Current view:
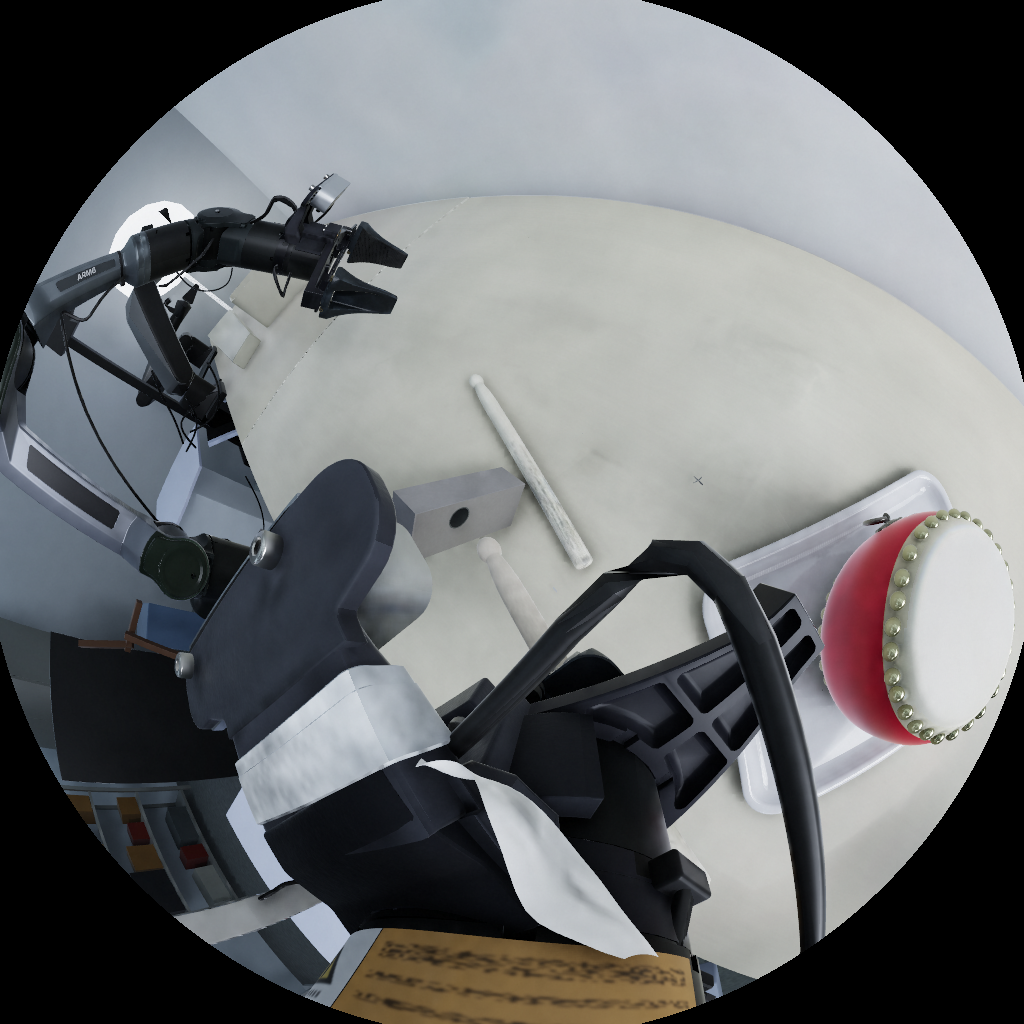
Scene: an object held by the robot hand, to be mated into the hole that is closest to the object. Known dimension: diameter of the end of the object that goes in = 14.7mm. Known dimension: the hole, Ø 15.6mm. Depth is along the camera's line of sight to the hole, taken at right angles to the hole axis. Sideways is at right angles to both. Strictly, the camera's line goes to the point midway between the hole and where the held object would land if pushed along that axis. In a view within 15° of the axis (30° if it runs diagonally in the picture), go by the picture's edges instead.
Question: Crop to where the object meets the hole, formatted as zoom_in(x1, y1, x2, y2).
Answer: zoom_in(420, 490, 540, 610)
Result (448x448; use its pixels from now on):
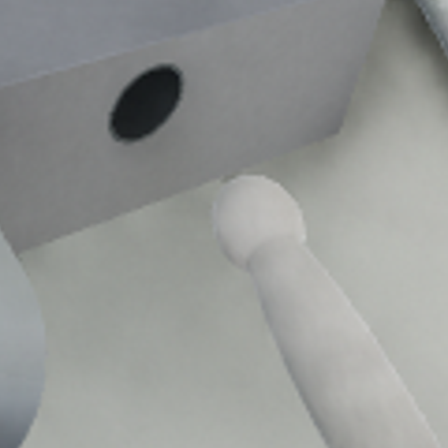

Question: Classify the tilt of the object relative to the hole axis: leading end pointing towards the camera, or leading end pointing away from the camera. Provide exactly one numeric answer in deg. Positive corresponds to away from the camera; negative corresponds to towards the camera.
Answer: 13

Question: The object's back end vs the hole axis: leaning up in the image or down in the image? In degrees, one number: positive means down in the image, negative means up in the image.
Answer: 14

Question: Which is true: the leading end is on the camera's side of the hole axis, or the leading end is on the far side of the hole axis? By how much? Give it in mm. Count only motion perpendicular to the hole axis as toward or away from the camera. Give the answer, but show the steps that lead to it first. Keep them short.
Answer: Leading end at (236, 187), hole at (146, 104)
Gap along the axis ≈ 24.8 mm
Pushed straight in, it lands at (147, 106)
Its miss has a component of 1.6 px away from the camera
Scale that way ≈ 3.12 px/mm
Offset = 1.6 / 3.12 = 0.5 mm
Final answer: far side, 0.5 mm
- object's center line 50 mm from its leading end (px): (361, 408)
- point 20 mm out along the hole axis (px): (217, 168)
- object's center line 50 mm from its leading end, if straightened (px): (446, 374)
